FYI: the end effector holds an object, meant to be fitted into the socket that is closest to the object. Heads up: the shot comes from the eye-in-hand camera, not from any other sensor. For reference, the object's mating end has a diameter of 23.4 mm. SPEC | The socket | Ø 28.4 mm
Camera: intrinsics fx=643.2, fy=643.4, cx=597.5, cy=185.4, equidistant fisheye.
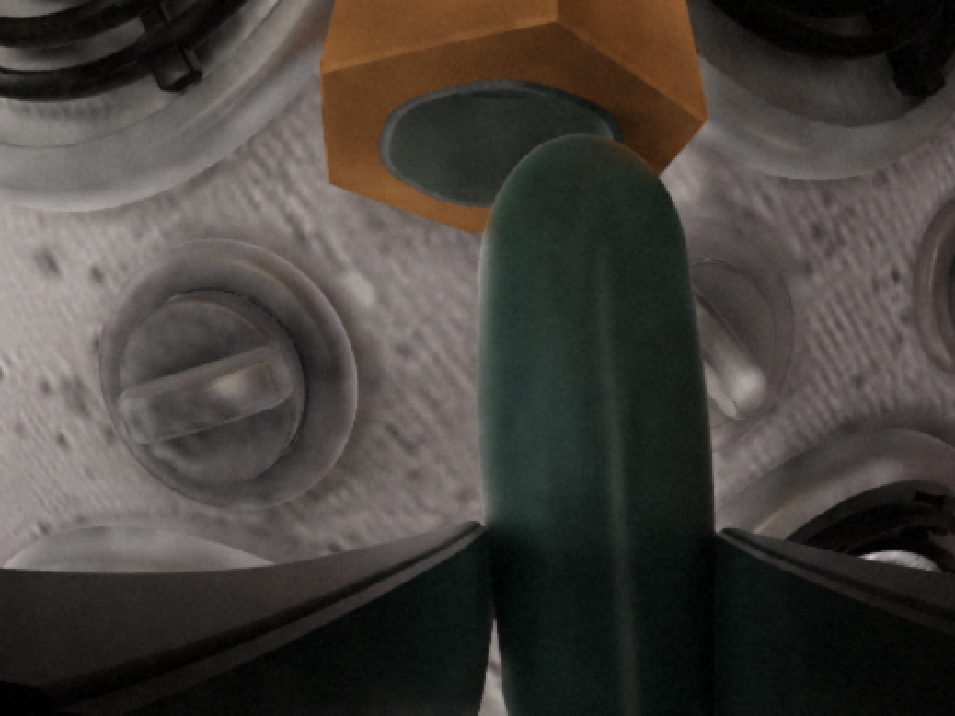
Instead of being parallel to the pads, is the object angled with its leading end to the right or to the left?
Left
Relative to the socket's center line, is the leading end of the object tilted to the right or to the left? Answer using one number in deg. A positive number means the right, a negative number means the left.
0
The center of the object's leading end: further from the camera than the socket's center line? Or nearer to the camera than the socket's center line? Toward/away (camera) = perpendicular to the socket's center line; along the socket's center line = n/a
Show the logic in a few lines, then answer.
Leading end at [577, 142], socket at [501, 155]
Gap along the axis ≈ 0.7 mm
Pushed straight in, it lands at [577, 137]
Its miss has a component of 15.7 px nearer to the camera
Scale that way ≈ 4.22 px/mm
Offset = 15.7 / 4.22 = 3.7 mm
Final answer: Nearer
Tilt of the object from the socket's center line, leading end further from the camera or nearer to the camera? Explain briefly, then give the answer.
If it were straight, the object would be seen about 59° from end-on
It's seen about 62° from end-on
Its back end leans 62 - 59 = 3° further from the camera, so its leading end points nearer to the camera
Final answer: Nearer
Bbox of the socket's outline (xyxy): [388, 87, 613, 204]
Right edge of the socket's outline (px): [615, 152]
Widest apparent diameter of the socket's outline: 225 px
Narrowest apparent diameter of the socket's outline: 116 px
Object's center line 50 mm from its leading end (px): [605, 586]
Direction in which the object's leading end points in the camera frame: [-0.06, -0.91, 0.40]
